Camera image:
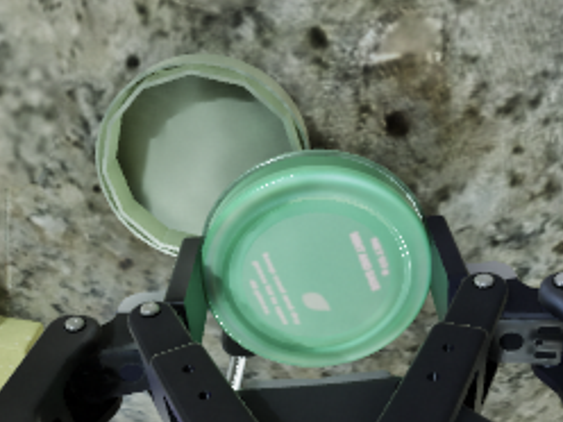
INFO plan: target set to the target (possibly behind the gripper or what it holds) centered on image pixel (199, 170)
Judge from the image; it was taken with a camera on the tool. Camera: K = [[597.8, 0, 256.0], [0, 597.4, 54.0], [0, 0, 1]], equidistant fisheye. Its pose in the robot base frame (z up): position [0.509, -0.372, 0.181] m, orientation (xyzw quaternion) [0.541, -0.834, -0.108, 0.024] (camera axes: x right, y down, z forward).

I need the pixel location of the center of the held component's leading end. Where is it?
(315, 256)
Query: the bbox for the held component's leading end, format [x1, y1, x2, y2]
[200, 148, 429, 346]
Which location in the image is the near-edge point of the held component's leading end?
(337, 149)
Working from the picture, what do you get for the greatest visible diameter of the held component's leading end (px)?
229 px
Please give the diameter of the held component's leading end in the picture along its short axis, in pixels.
196 px
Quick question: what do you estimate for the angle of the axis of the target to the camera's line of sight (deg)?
25.1°
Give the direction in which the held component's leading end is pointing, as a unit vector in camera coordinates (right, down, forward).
[0.07, -0.18, 0.98]
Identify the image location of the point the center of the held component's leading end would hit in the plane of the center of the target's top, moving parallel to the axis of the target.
(315, 251)
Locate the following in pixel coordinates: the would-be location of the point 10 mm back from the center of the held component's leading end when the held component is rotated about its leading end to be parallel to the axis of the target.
(316, 273)
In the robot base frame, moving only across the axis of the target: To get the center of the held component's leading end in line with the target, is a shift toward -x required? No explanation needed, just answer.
no
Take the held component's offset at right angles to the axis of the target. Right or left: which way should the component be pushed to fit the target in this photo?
It should be pushed to the left.
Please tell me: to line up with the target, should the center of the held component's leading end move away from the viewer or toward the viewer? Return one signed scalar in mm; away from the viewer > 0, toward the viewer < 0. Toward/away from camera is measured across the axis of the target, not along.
-21.8
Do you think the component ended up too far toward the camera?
No
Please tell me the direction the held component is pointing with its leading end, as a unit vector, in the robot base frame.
[-0.02, 0.02, -1.00]
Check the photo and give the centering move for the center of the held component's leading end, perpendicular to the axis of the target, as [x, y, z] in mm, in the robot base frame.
[39.9, 21.8, 0.0]
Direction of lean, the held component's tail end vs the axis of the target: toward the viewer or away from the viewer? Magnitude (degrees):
toward, 1.6°
